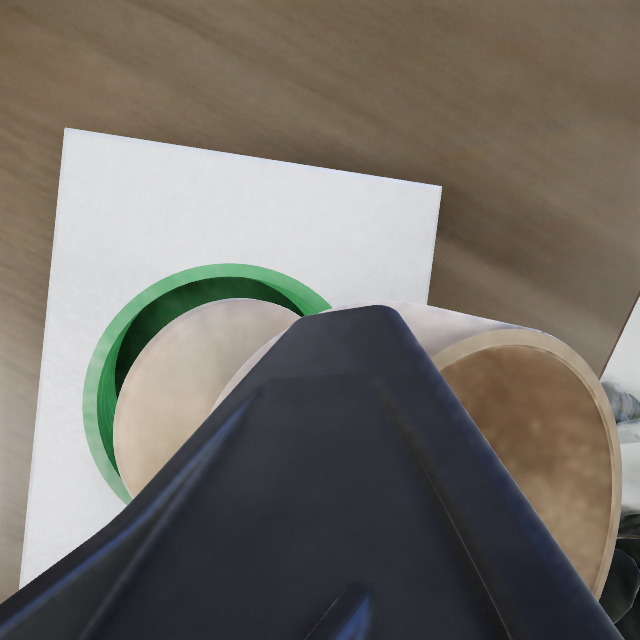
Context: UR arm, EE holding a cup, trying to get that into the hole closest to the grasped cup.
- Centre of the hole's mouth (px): (231, 404)
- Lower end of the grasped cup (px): (232, 417)
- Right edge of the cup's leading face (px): (331, 400)
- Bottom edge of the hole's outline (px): (232, 529)
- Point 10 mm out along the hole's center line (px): (234, 415)
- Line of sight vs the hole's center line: 12°
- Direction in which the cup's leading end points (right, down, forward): [-0.56, -0.12, 0.82]
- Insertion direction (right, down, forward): [-0.19, -0.08, 0.98]
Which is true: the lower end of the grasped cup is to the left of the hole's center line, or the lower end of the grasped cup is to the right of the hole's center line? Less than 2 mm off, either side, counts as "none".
none
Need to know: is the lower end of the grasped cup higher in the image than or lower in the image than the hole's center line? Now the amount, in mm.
0 mm
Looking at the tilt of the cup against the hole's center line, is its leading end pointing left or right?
Left
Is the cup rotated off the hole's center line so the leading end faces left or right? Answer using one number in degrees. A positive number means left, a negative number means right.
23
